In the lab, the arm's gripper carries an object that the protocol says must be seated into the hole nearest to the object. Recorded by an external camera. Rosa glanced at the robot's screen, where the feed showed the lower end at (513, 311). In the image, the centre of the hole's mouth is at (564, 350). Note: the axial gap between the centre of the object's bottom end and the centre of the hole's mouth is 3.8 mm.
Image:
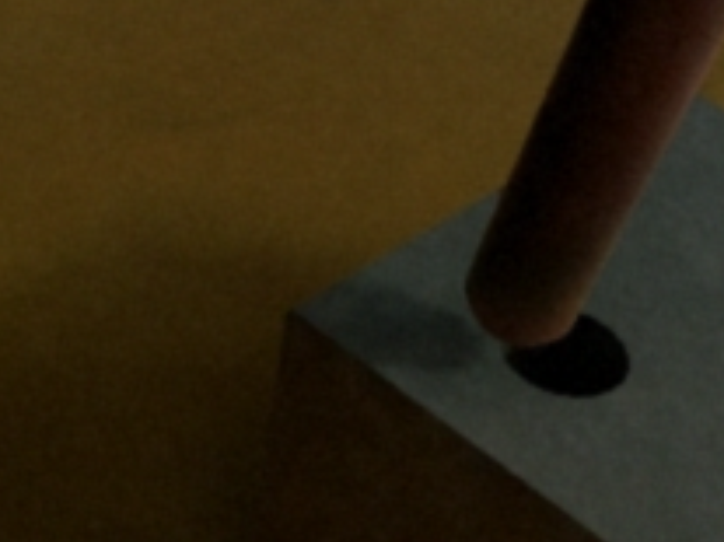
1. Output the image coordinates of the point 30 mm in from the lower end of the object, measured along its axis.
(635, 55)
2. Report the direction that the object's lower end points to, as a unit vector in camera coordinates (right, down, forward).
[-0.30, 0.60, 0.74]
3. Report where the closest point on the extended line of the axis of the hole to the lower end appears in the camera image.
(574, 315)
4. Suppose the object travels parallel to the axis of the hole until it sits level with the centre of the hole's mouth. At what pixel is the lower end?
(504, 346)
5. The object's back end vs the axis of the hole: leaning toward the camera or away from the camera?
toward
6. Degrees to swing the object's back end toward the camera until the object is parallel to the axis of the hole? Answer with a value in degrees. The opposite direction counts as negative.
-11.2
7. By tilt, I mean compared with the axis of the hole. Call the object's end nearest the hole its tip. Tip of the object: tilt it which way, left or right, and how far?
7.5° to the right
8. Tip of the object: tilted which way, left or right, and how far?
7.5° to the left
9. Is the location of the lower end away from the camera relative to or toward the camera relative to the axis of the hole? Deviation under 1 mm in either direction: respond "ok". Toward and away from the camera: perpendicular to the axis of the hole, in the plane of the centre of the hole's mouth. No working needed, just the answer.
toward
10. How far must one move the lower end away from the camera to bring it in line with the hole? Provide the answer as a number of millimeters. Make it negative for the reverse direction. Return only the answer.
1.4
